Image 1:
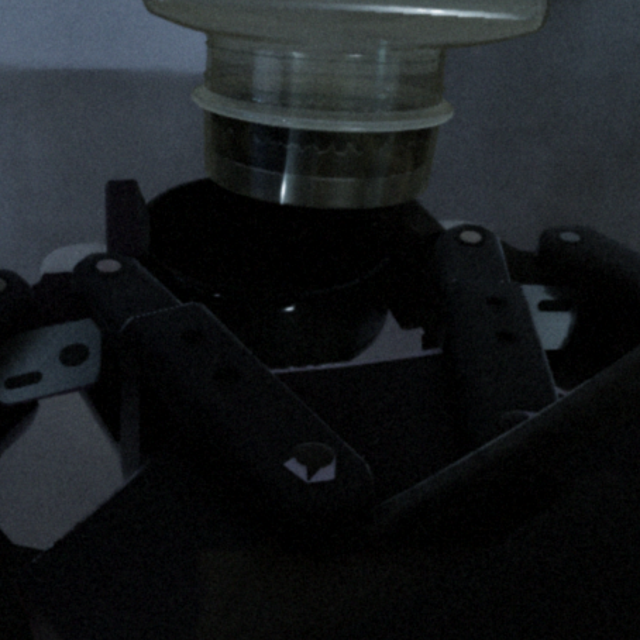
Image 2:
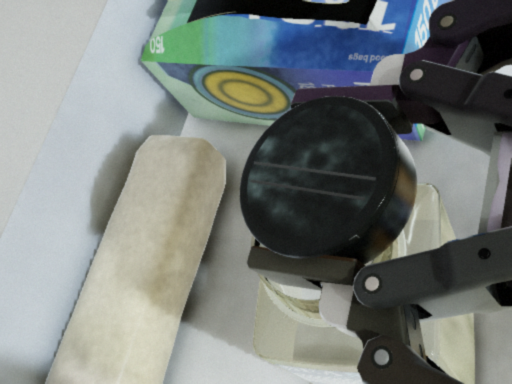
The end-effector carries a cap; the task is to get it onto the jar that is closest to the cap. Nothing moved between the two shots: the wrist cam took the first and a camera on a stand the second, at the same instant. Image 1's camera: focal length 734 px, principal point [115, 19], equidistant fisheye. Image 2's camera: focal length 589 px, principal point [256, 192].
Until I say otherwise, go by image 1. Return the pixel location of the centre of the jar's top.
[316, 174]

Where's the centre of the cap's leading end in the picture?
[267, 225]

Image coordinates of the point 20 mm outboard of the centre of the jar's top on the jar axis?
[307, 260]

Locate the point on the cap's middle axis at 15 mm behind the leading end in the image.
[261, 286]

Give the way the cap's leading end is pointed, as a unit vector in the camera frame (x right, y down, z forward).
[-0.01, -0.98, -0.20]

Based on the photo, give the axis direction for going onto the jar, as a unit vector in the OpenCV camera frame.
[0.04, -1.00, -0.06]

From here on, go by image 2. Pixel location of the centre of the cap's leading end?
[337, 195]

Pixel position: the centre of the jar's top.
[314, 234]

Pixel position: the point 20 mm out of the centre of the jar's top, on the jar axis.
[294, 211]

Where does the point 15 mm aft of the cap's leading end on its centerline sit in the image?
[317, 176]

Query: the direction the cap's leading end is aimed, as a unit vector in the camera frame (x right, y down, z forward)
[0.54, 0.39, 0.75]

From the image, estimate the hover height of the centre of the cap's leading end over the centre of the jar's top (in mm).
8.6 mm

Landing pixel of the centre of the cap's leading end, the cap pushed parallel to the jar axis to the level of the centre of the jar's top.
[344, 205]

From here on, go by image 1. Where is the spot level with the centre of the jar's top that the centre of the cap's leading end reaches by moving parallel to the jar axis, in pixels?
[270, 185]

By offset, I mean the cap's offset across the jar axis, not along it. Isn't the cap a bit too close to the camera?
Yes

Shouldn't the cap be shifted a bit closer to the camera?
No

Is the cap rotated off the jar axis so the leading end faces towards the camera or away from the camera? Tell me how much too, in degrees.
Towards, 9 degrees

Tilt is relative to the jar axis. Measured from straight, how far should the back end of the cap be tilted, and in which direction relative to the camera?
9°, toward the camera

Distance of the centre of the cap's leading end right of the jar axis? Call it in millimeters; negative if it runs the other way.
-9.4

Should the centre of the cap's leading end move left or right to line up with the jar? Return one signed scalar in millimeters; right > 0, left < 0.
9.4

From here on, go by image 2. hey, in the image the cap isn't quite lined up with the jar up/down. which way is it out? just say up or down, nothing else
up

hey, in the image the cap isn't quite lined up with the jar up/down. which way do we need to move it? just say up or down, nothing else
down
